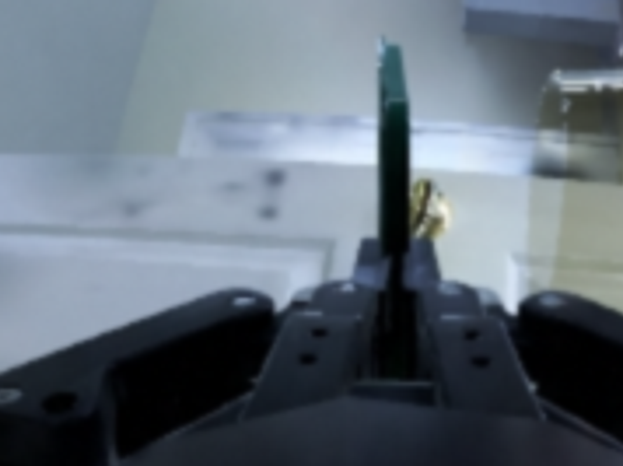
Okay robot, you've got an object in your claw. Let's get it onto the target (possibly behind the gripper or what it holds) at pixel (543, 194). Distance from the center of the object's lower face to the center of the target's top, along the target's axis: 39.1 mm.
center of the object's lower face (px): (402, 219)
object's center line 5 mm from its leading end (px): (384, 219)
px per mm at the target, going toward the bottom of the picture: 3.5
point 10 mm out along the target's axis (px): (508, 191)
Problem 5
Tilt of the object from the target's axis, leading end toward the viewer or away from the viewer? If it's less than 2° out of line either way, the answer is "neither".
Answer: away
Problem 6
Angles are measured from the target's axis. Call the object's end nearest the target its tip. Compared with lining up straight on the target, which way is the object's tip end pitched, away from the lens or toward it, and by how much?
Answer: Away from the lens, 4°
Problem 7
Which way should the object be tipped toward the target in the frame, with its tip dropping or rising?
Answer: dropping
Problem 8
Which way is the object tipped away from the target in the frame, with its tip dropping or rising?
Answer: rising
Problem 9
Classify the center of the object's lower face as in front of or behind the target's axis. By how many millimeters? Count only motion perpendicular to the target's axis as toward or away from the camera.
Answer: Unclear from this view: probably between 32 mm in front and 3 mm in front. I'd look again from closer, or from another side.
